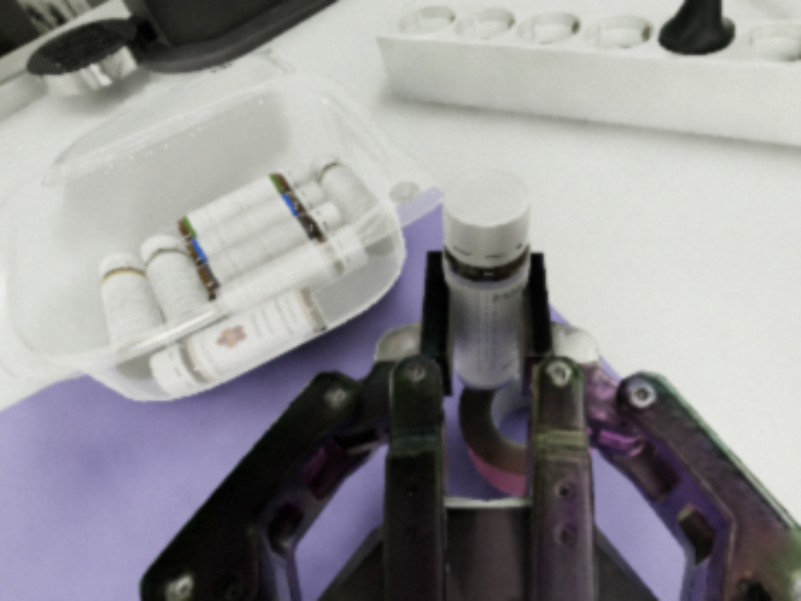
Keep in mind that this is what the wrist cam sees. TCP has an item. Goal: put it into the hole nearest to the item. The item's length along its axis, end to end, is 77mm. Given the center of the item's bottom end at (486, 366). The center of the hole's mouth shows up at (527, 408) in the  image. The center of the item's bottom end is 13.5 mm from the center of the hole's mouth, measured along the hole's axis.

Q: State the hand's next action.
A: Swing the item's rear end 6 deg to the left, pivoting on its bottom. Move the item 12.5 mm to the right and 12.2 mm nearer to the camera. Then guide it straight in.
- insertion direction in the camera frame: [0.14, 0.54, 0.83]
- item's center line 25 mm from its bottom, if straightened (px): (477, 325)
